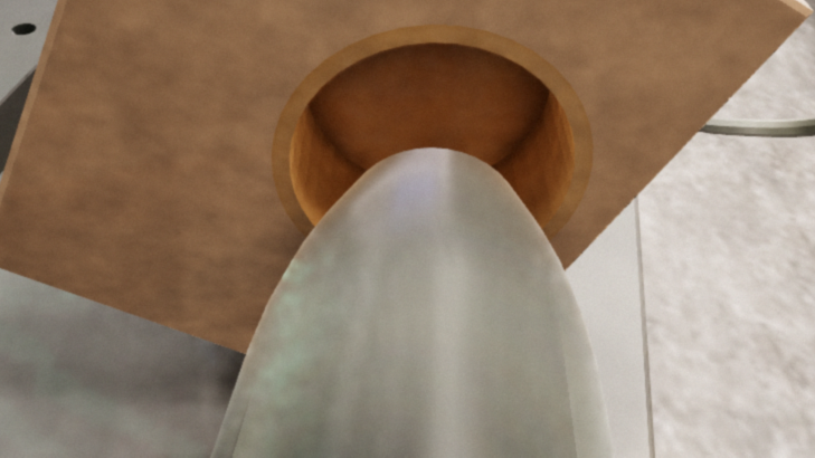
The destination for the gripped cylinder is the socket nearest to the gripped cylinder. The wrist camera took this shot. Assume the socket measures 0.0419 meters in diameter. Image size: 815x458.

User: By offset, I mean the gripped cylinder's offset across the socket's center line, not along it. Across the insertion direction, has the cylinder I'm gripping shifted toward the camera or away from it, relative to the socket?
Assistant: It has shifted away from the camera.

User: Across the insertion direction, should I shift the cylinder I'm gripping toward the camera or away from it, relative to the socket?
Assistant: I should shift it toward the camera.

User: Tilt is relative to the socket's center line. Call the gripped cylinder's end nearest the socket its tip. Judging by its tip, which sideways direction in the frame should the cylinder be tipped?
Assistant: Left

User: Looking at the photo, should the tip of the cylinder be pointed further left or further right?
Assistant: It should be pointed further left.

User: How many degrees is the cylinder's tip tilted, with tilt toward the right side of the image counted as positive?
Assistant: 4°

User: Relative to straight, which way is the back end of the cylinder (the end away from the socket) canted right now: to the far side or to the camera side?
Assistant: Camera side

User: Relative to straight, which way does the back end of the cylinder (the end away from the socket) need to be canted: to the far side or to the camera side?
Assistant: Far side
